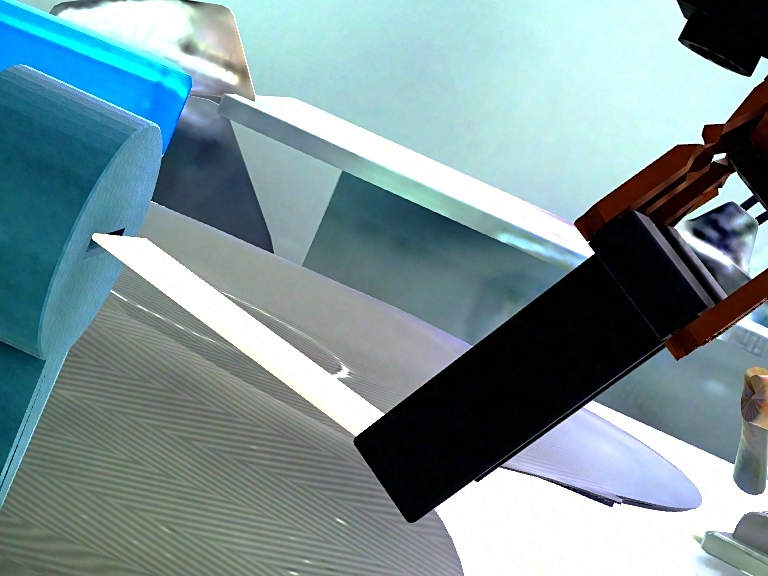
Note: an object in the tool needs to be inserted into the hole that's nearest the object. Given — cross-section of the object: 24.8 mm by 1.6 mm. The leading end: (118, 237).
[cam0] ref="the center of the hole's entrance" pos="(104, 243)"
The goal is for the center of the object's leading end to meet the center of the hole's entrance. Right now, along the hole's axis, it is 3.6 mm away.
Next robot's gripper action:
Swing the object's tail end 11° toward the top of the picture and 13° further from the camera, pivoting on its leading end. Move the object 2.6 mm toward the bottom of the picture and 4.4 mm further from the camera. Then slide it straight in.
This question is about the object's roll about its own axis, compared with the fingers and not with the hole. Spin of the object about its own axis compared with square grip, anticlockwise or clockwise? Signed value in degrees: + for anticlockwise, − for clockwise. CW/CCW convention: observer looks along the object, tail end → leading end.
-1
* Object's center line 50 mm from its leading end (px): (277, 355)
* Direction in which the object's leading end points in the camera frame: [-0.79, -0.56, 0.26]
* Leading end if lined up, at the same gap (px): (118, 249)
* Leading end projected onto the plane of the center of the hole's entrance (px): (105, 231)
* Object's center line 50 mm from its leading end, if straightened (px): (306, 322)
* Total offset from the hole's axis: 5.2 mm
